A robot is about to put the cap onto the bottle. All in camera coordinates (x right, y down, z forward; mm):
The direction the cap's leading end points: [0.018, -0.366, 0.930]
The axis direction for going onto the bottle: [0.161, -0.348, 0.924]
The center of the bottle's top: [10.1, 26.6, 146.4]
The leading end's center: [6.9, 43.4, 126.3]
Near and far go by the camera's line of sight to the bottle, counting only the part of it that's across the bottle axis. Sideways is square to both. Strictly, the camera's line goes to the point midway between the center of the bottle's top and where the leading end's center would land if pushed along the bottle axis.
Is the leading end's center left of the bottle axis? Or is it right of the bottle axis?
right
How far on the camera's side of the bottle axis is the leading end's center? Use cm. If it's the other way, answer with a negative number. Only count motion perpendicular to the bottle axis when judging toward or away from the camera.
-0.85
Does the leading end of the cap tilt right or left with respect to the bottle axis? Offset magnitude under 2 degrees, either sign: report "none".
left
